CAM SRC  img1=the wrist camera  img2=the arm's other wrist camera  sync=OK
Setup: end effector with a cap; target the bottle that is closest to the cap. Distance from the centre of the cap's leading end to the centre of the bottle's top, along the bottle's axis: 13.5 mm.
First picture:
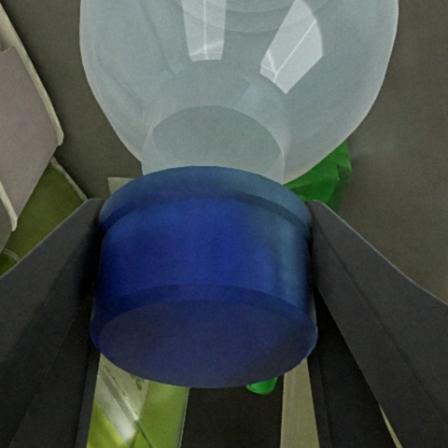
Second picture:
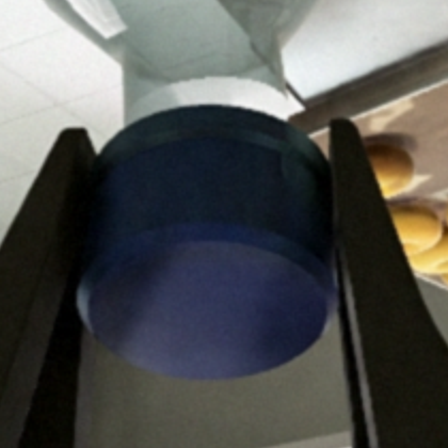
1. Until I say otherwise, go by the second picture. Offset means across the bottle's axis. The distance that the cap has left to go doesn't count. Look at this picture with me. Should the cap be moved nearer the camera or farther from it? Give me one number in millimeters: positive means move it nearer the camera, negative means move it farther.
-4 mm

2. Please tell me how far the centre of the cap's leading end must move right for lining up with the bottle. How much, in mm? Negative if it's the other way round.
0

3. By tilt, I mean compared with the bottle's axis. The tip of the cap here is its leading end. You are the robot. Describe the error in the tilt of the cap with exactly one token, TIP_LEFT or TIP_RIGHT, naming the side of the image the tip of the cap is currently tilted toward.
TIP_RIGHT

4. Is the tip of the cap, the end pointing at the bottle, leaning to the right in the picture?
Yes

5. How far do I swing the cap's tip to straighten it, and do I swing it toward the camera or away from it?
17°, toward the camera

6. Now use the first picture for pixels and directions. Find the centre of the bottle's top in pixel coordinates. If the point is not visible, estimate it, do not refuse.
(212, 168)

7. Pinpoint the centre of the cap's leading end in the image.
(204, 231)

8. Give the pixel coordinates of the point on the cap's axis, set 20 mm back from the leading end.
(202, 348)

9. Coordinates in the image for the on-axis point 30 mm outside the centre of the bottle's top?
(193, 287)

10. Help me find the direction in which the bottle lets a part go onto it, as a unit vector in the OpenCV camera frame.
[0.12, -0.49, 0.86]

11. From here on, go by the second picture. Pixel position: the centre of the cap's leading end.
(212, 191)

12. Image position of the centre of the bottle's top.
(207, 119)

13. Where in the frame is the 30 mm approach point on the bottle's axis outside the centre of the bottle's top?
(225, 315)

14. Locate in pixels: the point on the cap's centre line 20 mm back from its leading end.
(208, 315)

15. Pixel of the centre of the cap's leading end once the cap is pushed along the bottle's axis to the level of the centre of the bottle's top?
(204, 108)

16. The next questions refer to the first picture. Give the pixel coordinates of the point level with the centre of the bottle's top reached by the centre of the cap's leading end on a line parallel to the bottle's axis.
(212, 184)
